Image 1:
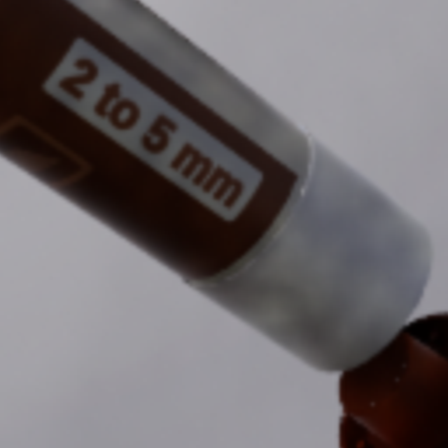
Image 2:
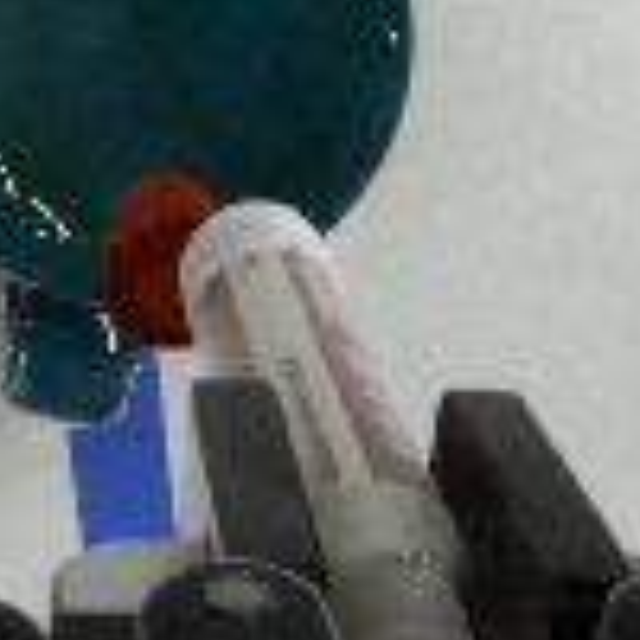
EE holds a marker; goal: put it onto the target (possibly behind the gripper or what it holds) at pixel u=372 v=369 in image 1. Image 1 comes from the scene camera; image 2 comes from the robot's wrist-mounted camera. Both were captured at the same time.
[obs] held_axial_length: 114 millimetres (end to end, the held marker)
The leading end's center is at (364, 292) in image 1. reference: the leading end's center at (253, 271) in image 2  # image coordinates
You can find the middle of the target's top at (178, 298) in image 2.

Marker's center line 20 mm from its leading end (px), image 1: (213, 182)
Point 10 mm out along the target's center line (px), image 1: (297, 317)
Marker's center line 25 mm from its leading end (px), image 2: (279, 342)
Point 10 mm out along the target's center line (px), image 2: (184, 327)
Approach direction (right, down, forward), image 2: [-0.01, -0.39, 0.92]
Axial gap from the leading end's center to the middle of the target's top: 0.3 mm
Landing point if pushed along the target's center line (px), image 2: (253, 270)
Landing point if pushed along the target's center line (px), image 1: (367, 294)
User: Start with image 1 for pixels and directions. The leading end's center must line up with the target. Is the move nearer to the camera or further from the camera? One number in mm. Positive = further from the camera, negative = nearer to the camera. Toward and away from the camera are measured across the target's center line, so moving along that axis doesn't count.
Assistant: -7.8
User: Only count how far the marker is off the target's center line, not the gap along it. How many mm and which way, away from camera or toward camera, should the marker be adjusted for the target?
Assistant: 7.8 mm toward the camera.
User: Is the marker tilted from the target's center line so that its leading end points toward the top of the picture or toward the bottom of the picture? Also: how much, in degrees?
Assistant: 1° up
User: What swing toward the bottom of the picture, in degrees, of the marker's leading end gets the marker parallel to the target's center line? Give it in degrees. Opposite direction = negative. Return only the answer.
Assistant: 1
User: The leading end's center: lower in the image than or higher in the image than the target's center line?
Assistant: Higher
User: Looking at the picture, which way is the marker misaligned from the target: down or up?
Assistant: Up
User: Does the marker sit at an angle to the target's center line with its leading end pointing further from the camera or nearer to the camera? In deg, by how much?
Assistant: 1° nearer
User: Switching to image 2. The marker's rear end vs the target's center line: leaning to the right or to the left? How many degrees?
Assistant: 1° right
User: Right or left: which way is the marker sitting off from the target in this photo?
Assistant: right
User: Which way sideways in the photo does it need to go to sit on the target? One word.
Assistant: left
